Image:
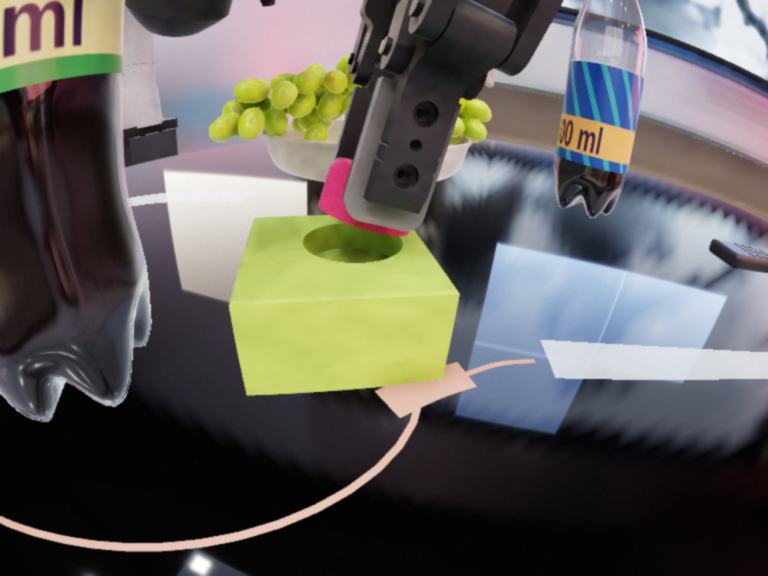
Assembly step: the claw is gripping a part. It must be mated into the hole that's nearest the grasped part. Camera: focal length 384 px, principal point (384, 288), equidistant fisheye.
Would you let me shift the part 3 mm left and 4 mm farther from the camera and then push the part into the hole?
Not yet. That move goes the wrong way. Swing the part's rear end 15° left and 7° closer to the camera, pivoting on its bottom. Move the part 3 mm left and 4 mm closer to the camera. Then slide it straight in.
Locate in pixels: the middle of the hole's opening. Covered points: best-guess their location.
(352, 240)
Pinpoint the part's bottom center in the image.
(363, 217)
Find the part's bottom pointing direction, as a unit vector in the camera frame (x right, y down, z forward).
[-0.32, 0.88, 0.35]
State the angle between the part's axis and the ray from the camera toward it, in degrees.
78
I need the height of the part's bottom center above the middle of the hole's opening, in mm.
6
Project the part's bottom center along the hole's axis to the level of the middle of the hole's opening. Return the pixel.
(363, 236)
